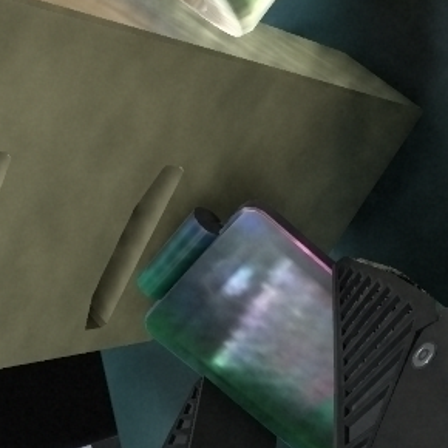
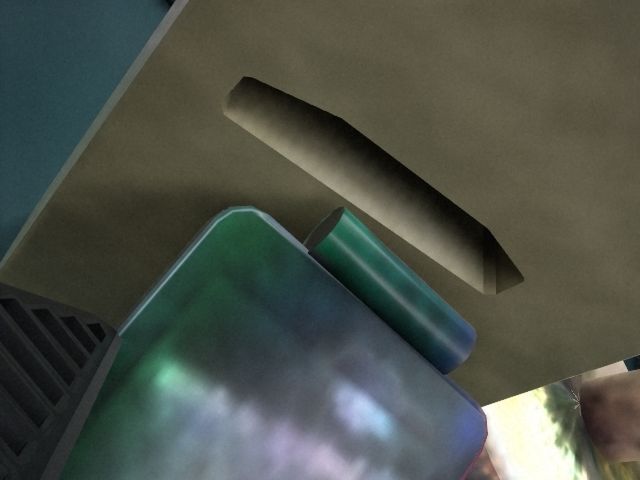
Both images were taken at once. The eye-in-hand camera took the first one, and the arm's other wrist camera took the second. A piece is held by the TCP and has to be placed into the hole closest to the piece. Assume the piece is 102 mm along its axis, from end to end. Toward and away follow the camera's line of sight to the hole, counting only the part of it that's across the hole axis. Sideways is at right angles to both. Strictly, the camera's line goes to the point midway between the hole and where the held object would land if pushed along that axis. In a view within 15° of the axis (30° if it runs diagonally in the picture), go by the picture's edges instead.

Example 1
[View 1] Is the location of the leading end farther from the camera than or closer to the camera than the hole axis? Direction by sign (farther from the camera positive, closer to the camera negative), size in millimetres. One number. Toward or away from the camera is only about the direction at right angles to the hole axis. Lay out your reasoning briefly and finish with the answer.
View 1: leading end at [165, 243], hole at [127, 253]
View 2: leading end at [407, 268], hole at [392, 196]
Let g be the gap along the axis, d the offset away from view 1's camera, and s the offset to the right in view 1
s ≈ 8.4 mm
In view 1 it looks 4.5 mm out along the axis: 0.83 g + 0.56 d - 0.02 s = 4.5
In view 2 it looks 3.3 mm across the axis (right is positive): -0.95 d + 0.32 s = 3.3
Solving: g = 6.1 mm, d = -0.6 mm
Final answer: -0.6
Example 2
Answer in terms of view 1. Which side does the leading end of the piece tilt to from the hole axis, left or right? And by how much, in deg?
Left, 7°
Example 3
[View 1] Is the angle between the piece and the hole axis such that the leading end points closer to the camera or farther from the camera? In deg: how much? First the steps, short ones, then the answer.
If it were straight, the piece would be seen about 57° from end-on
It's seen about 91° from end-on
Its back end leans 91 - 57 = 34° farther from the camera, so its leading end points closer to the camera
Final answer: Closer, 34°
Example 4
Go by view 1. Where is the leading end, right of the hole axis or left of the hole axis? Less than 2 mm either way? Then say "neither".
Right
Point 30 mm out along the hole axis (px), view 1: [201, 332]
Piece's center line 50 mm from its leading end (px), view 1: [315, 368]
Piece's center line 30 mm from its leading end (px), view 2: [274, 449]
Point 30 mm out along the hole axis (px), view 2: [368, 395]
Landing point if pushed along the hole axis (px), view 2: [410, 236]
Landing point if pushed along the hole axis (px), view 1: [151, 229]
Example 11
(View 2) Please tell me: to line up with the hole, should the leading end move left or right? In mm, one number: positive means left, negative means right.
3.1
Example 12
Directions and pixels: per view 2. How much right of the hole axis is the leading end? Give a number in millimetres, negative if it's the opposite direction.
3.1
